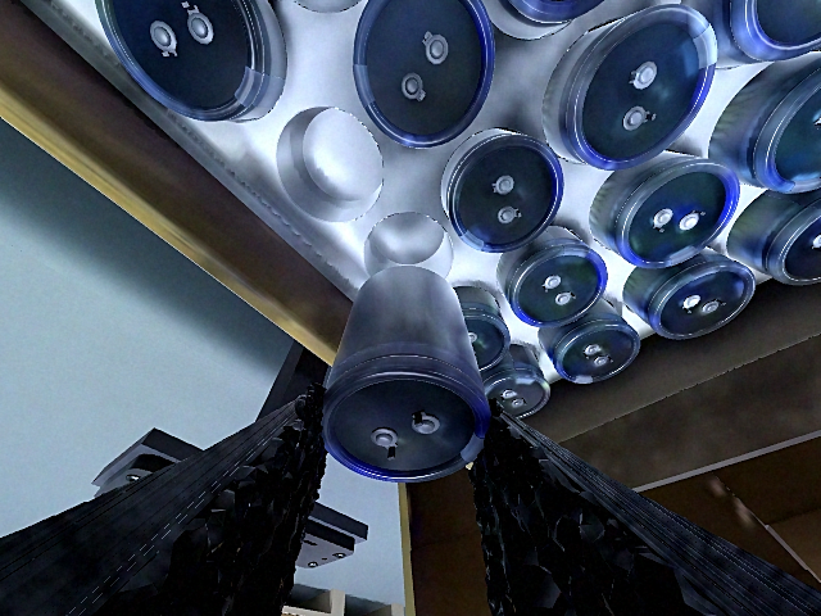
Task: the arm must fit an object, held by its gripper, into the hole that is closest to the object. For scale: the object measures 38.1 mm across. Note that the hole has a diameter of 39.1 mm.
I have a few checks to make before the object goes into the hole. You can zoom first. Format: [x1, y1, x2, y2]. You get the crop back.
[170, 60, 620, 510]
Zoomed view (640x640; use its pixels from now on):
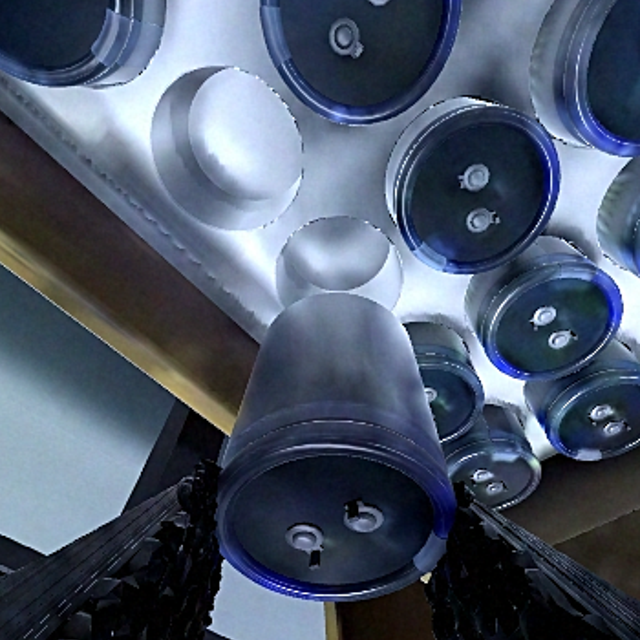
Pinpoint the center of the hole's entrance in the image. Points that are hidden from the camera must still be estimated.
[338, 281]
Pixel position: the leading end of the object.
[336, 361]
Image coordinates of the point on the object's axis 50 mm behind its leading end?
[333, 534]
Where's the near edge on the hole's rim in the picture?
[338, 216]
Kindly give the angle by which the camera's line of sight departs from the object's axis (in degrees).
31 degrees
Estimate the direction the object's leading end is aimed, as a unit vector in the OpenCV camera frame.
[0.00, -0.51, 0.86]
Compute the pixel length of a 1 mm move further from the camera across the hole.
3.0
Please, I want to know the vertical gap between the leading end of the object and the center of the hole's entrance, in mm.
33 mm
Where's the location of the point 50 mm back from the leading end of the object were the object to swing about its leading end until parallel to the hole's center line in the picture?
[337, 547]
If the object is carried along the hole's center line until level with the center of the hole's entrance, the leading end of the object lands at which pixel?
[336, 300]
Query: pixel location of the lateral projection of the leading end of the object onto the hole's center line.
[339, 339]
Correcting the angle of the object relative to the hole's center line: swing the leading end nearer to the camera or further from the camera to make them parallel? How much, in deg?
nearer, 4 degrees
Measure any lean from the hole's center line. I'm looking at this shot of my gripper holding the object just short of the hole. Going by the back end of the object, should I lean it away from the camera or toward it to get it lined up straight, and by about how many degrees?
Away from the camera, 4°
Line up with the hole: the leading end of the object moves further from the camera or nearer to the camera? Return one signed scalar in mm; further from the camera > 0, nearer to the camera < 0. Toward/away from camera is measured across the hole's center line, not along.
-7
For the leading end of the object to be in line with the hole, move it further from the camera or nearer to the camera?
nearer
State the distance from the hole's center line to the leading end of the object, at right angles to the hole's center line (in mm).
7 mm
